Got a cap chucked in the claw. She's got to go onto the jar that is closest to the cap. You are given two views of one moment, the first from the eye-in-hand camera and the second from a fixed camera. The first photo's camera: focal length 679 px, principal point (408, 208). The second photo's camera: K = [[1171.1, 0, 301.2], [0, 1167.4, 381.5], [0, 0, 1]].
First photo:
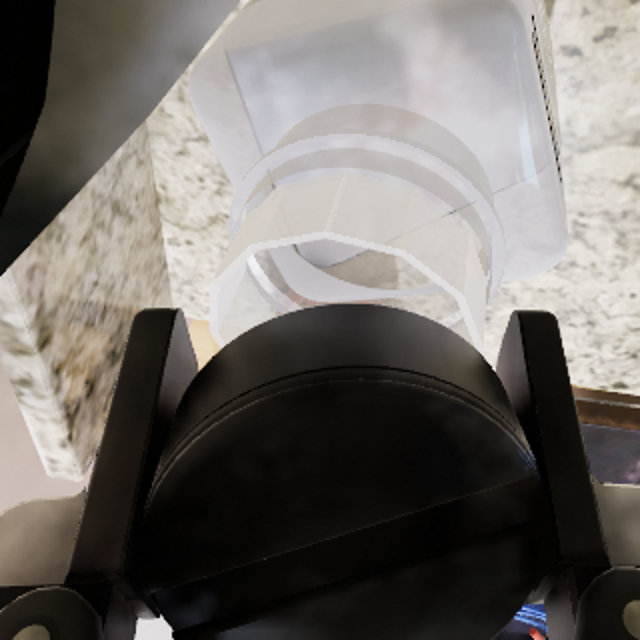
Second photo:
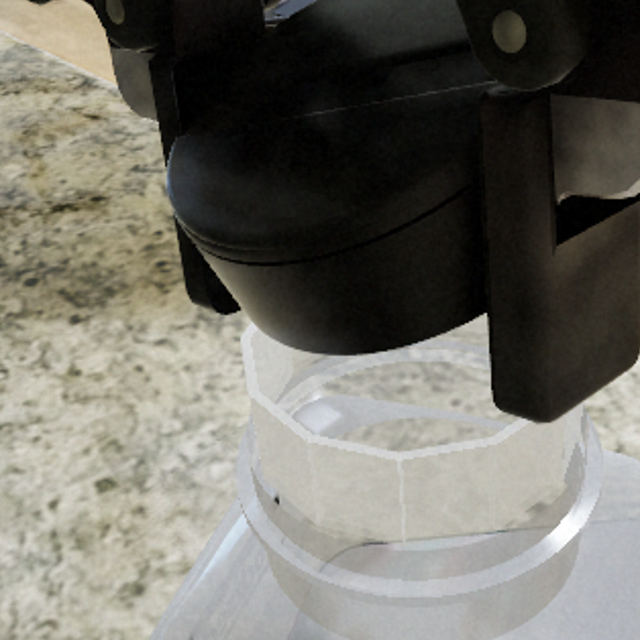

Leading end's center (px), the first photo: (346, 451)
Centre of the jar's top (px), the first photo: (342, 339)
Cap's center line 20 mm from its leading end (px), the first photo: (351, 558)
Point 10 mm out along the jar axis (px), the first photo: (329, 387)
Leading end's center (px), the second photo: (415, 205)
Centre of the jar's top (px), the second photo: (410, 339)
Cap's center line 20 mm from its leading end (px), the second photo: (350, 86)
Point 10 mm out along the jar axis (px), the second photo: (407, 279)
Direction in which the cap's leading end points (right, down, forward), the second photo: [0.45, 0.63, 0.63]
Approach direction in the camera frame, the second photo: [0.10, 0.76, 0.65]
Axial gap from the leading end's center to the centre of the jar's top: 16.4 mm
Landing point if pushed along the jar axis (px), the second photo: (419, 304)
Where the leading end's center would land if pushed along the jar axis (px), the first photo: (364, 368)
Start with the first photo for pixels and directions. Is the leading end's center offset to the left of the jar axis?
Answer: No
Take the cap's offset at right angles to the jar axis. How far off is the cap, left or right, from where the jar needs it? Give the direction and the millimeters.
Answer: 4.9 mm right
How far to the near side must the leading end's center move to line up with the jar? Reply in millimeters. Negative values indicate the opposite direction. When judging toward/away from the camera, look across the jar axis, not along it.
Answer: 6.1
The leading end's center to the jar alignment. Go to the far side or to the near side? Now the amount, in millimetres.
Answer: Near side, 6.1 mm
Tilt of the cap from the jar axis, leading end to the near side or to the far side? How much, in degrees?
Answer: Far side, 20°
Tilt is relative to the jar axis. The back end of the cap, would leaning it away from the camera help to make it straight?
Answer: Yes
